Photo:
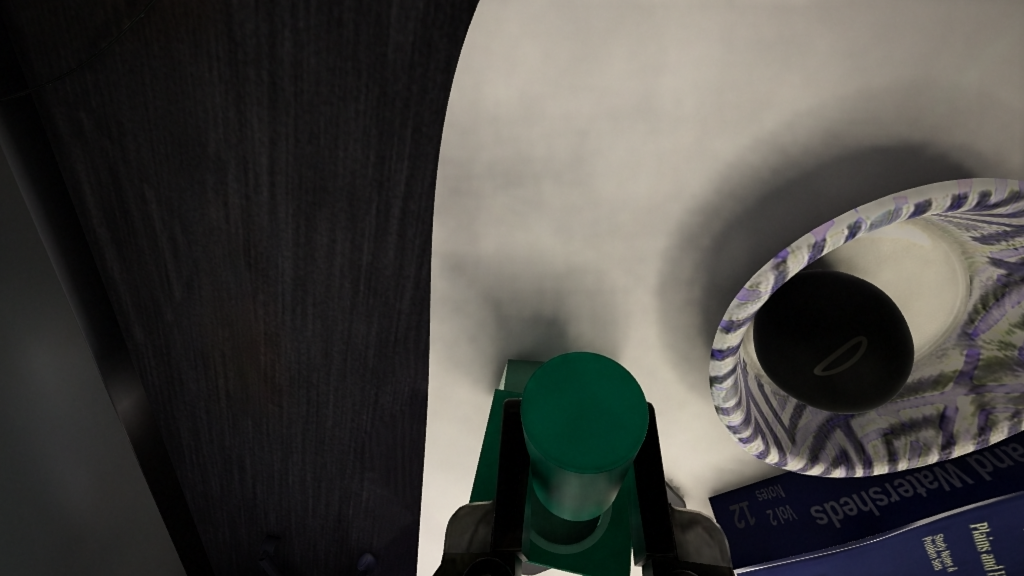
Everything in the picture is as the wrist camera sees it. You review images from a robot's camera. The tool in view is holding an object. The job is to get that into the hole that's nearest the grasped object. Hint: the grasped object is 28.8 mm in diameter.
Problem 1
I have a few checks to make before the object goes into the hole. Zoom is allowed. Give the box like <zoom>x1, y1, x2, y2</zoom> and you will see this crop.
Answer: <zoom>450, 376, 650, 576</zoom>
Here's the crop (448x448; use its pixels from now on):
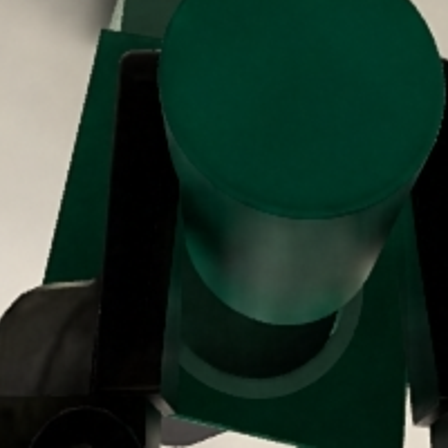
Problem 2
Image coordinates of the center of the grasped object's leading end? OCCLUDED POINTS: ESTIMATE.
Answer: (279, 217)
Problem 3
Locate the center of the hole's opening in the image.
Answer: (251, 270)
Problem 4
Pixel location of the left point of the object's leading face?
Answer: (181, 218)
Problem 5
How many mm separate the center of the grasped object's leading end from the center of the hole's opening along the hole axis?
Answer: Can't tell exactly from nearly end-on: about 15 to 35 mm. A look from the side would help.
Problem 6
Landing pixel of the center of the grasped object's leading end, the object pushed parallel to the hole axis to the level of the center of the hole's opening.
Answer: (275, 249)
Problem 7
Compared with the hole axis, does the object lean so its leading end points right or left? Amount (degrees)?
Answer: 1 degree left
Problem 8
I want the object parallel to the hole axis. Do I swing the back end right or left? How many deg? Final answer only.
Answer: 1 degree left
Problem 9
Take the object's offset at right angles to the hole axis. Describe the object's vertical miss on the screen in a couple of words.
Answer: Too far up
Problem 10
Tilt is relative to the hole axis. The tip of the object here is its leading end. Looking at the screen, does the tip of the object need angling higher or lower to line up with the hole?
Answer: Higher
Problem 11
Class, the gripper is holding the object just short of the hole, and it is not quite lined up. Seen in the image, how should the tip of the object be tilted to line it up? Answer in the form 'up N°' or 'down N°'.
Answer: up 4°
